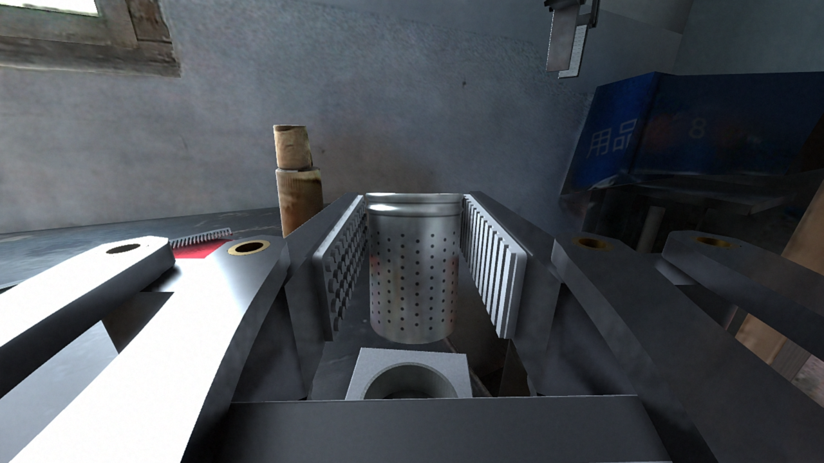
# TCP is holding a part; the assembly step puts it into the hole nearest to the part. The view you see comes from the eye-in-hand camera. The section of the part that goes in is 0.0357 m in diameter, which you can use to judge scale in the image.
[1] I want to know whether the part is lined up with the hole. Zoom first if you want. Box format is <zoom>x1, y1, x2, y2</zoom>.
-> <zoom>140, 23, 580, 463</zoom>
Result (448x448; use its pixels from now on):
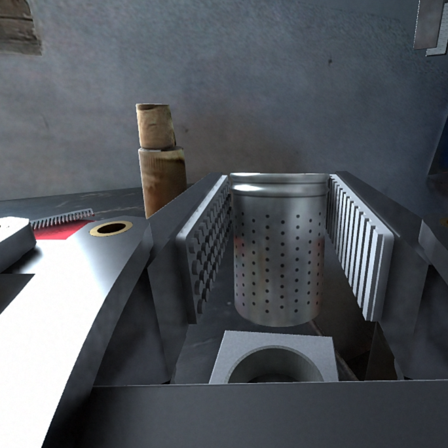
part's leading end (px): [278, 305]
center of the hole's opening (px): [274, 387]
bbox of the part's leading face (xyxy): [235, 287, 321, 329]
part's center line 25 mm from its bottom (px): [279, 246]
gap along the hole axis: 37.0 mm
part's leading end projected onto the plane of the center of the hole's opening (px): [277, 369]
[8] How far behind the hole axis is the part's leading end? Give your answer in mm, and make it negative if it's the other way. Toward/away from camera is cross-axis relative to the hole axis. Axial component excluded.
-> +8.8
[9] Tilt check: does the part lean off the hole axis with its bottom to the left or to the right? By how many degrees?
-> 0 degrees
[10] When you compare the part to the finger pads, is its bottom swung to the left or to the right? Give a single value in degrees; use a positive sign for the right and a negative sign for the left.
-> -1
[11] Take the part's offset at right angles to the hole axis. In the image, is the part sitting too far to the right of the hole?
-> Yes
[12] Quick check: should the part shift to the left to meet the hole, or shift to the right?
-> It should shift to the left.
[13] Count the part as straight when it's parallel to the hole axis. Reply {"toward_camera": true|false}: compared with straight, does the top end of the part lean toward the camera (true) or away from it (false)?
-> {"toward_camera": false}
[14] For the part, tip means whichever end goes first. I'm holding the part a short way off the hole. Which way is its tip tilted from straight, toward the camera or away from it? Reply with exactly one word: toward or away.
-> toward
